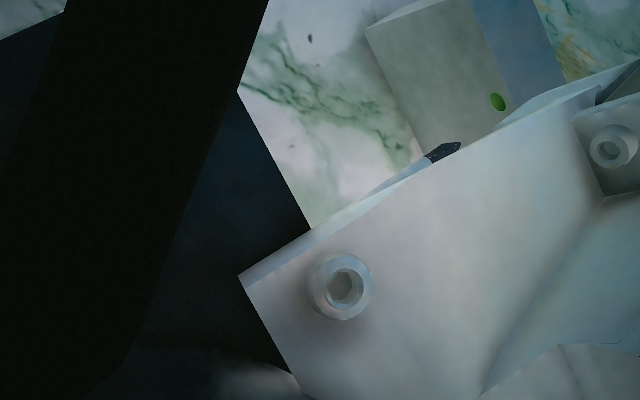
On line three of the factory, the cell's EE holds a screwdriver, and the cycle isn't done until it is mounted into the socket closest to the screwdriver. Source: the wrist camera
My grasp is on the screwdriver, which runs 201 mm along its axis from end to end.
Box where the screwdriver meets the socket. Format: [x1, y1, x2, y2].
[380, 60, 530, 210]
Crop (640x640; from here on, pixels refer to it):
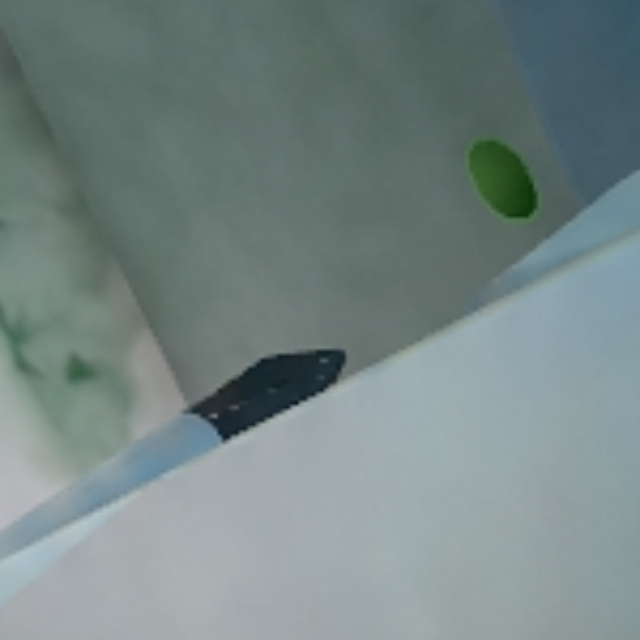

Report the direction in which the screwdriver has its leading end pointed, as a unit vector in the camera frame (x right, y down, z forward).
[0.76, -0.48, 0.43]

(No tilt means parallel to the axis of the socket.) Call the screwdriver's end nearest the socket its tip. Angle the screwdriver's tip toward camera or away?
toward

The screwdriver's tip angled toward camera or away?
away

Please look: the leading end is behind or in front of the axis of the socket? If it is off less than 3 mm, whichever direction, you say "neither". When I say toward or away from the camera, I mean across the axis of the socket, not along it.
neither

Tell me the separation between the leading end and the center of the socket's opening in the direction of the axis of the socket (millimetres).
19.6

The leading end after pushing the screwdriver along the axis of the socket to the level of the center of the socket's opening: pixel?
(537, 221)

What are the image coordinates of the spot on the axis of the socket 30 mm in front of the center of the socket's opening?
(198, 384)

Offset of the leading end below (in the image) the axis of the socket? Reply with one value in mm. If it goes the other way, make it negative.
4.0

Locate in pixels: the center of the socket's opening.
(502, 180)

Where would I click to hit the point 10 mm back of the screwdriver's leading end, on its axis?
(248, 417)

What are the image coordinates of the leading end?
(341, 355)
